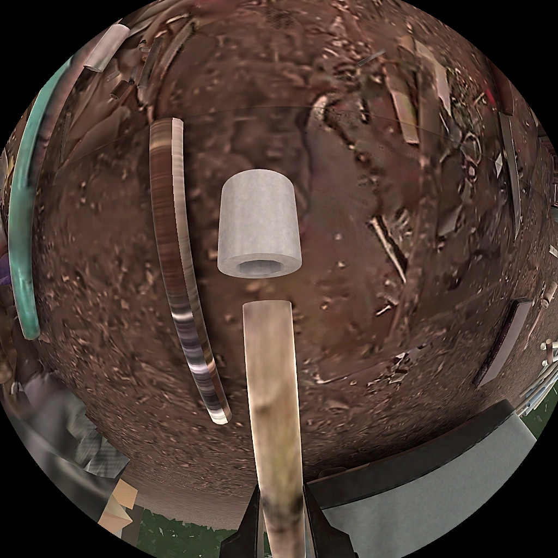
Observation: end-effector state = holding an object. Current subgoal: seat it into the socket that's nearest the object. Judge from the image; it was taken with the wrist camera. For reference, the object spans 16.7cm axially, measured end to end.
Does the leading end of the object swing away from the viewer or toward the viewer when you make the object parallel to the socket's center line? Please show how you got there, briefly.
Leading end at (267, 304)
50 mm back along its center line: (275, 430)
If it were straight, that would be at (274, 428)
The difference has a component of 1.7 px toward the viewer
At about 1.09 px/mm, that's 1.7 / 1.09 = 1.6 mm
Its back end leans asin(1.6 / 50) = 2° that way, so its leading end points away from the viewer
Final answer: Toward
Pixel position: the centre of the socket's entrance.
(259, 268)
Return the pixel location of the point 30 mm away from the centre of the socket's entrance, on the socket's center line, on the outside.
(263, 346)
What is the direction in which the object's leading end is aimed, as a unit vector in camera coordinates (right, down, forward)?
[-0.07, -0.96, 0.27]
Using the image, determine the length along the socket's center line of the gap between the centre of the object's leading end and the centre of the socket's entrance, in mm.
14.3
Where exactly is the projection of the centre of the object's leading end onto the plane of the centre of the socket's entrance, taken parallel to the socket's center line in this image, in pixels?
(265, 268)
